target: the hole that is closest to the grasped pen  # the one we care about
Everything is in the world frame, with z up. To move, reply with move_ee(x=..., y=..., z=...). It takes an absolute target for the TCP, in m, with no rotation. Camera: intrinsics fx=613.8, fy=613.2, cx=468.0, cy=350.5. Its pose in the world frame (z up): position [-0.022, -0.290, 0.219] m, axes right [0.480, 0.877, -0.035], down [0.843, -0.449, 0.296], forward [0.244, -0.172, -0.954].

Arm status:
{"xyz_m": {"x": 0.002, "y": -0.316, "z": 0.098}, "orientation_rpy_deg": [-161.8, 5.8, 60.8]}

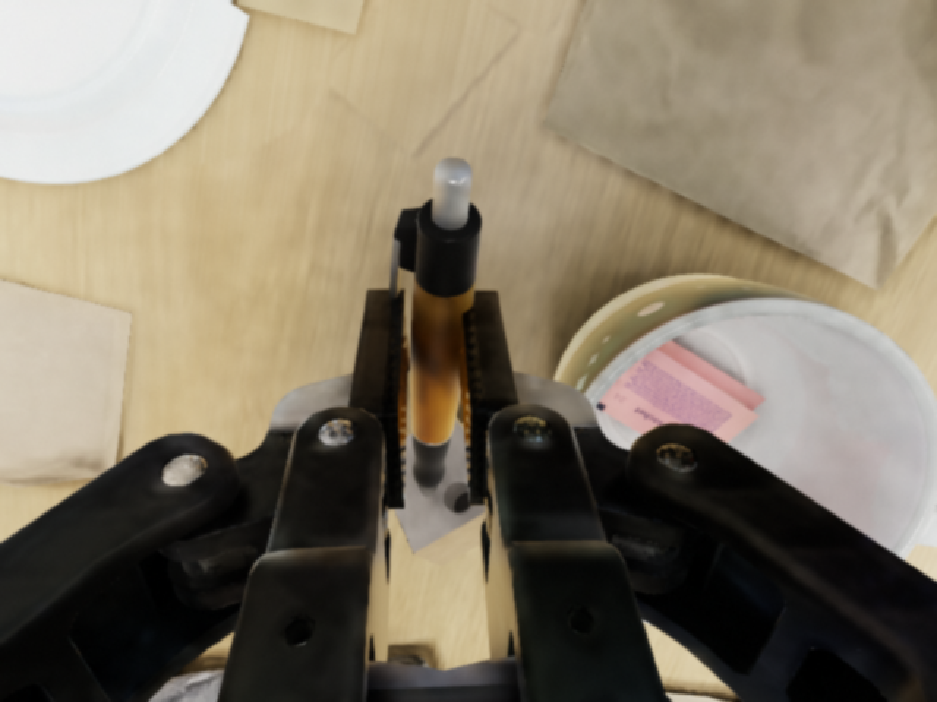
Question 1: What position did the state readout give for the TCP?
{"x": 0.002, "y": -0.316, "z": 0.098}

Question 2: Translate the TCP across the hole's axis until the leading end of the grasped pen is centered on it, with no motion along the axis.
move_ee(x=0.006, y=-0.307, z=0.099)
